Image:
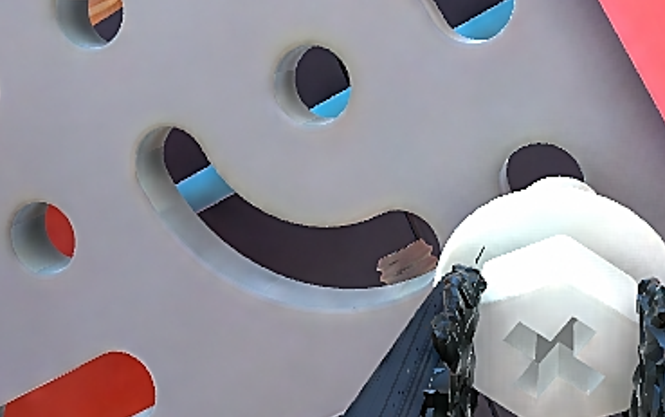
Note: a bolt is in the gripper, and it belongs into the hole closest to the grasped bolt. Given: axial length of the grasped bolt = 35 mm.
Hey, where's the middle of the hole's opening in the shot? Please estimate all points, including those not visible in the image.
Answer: x=541, y=186
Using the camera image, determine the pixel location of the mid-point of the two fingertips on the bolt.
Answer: x=556, y=308
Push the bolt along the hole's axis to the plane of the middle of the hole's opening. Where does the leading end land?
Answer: x=563, y=201
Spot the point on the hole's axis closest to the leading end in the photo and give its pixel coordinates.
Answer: x=538, y=193
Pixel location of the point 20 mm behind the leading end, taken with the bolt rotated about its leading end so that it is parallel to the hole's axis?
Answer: x=550, y=251
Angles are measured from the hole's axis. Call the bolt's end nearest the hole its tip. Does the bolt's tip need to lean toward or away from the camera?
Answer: It needs to lean away from the camera.
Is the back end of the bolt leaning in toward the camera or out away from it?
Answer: away
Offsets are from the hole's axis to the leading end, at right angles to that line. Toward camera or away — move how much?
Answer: 1.2 mm toward the camera.
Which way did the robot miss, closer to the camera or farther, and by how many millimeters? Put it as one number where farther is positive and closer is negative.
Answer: +1.2 mm
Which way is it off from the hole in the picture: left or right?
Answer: Right
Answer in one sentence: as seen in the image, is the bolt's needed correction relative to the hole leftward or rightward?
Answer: Its needed correction is leftward.
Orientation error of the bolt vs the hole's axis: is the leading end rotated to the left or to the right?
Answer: Left
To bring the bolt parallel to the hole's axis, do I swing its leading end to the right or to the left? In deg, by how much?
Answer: 7 degrees right
